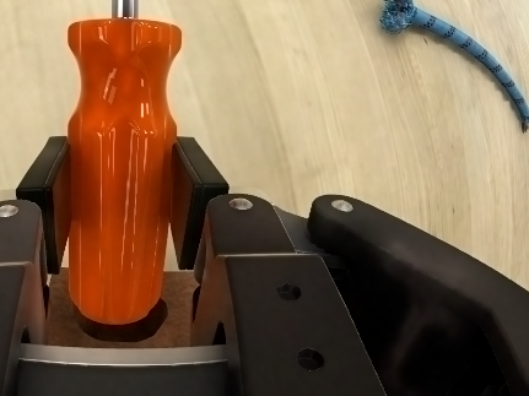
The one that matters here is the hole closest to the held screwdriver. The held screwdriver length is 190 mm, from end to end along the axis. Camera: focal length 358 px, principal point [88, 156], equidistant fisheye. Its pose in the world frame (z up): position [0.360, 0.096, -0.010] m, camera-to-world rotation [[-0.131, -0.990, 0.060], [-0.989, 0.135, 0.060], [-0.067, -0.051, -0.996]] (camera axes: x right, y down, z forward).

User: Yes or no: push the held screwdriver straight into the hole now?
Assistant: No. Tilt the held screwdriver's tail end 2.1° toward the viewer, pivoting on its leading end. Shift the held screwdriver 2.0 mm to the right and 6.4 mm away from the viewer. Then slide it straight in.

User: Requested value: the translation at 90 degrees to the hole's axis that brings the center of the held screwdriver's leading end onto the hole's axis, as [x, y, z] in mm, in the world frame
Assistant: [1.8, -2.6, -5.9]

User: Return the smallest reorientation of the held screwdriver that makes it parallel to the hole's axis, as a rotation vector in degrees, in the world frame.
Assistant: [0, -2, 0]

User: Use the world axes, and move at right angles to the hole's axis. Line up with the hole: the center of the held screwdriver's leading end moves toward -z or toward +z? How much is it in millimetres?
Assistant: -z, 5.9 mm

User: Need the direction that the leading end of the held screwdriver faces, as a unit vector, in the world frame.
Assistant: [-0.94, 0.16, -0.31]
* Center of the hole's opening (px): [119, 308]
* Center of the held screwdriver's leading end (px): [114, 303]
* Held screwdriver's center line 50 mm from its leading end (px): [121, 156]
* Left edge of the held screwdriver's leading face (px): [76, 300]
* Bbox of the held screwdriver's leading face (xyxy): [76, 282, 151, 328]
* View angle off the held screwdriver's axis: 51.2°
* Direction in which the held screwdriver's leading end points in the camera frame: [-0.01, 0.96, 0.27]
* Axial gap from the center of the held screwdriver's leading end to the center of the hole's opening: 7.9 mm
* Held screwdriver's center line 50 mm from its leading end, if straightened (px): [122, 158]
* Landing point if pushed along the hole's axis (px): [112, 320]
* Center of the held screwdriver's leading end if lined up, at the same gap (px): [120, 291]
